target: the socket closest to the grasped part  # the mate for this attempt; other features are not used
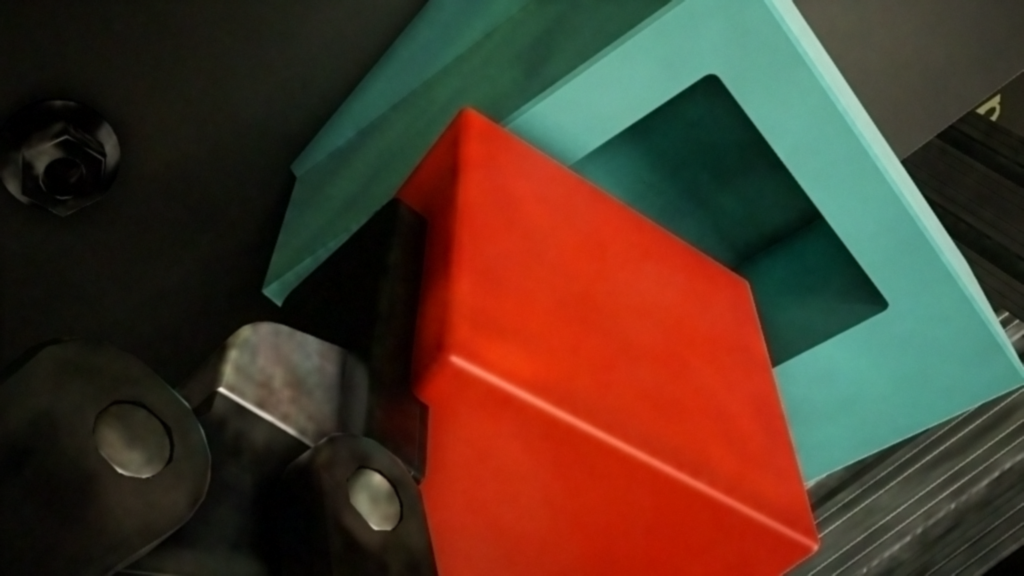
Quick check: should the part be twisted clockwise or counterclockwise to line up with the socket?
clockwise
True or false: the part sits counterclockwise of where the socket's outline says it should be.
True.
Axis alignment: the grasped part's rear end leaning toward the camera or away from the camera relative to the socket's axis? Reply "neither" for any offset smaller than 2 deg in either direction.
neither
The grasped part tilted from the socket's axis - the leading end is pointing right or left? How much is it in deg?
0 deg
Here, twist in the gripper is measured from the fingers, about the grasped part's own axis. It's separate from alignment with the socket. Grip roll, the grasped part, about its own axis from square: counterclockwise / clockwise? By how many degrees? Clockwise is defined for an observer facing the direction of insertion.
counterclockwise, 9 deg
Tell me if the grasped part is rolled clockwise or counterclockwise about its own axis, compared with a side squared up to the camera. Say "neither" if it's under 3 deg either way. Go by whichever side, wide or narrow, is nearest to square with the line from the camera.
clockwise
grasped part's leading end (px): [511, 308]
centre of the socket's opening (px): [661, 285]
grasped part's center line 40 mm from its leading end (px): [510, 546]
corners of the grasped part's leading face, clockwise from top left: [465, 100], [751, 280], [547, 464], [283, 335]
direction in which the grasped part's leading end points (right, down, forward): [0.00, -0.63, 0.78]
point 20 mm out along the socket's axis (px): [677, 383]
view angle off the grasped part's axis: 40 deg
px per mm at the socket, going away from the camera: 5.5
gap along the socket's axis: 5 mm
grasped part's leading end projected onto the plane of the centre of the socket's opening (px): [512, 285]
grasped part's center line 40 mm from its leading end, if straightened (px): [508, 545]
